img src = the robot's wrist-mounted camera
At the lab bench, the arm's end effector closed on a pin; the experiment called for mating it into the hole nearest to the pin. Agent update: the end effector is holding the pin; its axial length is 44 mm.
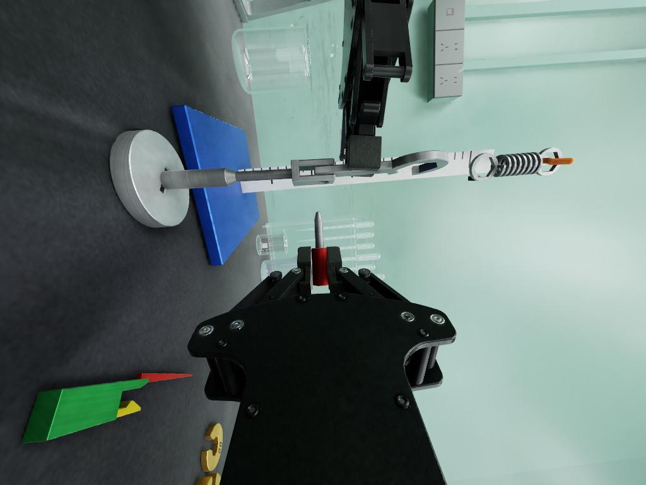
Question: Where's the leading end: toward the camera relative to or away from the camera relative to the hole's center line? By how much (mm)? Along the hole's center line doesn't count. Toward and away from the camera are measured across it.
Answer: Unclear from this view: somewhere between 7 mm toward and 4 mm away. I'd look again from closer, or from another side.
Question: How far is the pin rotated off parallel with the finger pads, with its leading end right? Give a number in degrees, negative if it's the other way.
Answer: -0.1
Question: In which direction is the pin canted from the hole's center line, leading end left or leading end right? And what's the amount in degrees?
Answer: right, 1.1°
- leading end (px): x=318, y=211
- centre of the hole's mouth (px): x=323, y=182
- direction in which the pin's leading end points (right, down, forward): [-0.04, -1.00, 0.00]
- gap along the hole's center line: 19 mm
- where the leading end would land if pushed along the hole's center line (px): x=316, y=181
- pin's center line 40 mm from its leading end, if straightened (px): x=322, y=278
